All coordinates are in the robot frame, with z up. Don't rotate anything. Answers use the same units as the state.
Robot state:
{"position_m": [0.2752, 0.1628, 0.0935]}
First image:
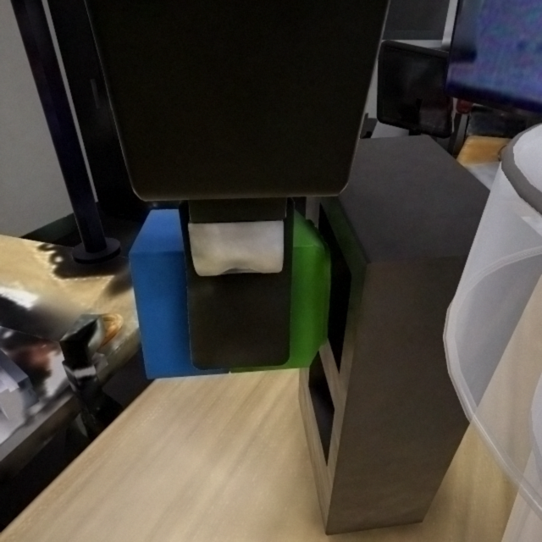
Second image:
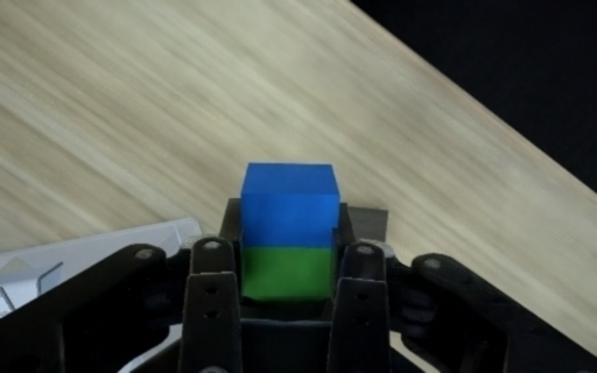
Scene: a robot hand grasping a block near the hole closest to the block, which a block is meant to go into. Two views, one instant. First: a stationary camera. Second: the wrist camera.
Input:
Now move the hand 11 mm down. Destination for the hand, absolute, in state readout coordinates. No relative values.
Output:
[0.2752, 0.1628, 0.0825]
